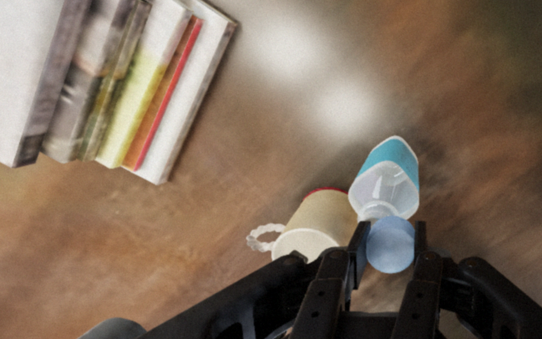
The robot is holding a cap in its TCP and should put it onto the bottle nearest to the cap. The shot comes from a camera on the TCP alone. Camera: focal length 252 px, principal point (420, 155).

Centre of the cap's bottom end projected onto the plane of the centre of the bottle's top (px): (394, 228)
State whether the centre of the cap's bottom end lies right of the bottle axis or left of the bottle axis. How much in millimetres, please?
Right, 12.0 mm
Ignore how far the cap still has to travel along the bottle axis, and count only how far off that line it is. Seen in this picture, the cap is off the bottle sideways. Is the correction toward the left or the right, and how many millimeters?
Toward the left, 12.0 mm
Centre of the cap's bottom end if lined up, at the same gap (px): (372, 243)
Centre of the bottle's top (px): (375, 233)
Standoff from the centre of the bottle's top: 11.3 mm
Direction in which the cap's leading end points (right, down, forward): [-0.02, -0.11, 0.99]
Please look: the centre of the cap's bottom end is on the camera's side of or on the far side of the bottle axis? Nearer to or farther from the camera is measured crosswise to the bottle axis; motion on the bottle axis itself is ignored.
Camera's side
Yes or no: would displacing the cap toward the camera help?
No
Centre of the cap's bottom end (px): (392, 238)
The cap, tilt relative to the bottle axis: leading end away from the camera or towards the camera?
Away
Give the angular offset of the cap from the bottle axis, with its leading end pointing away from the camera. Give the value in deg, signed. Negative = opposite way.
+12
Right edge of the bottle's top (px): (394, 236)
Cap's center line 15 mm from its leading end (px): (390, 249)
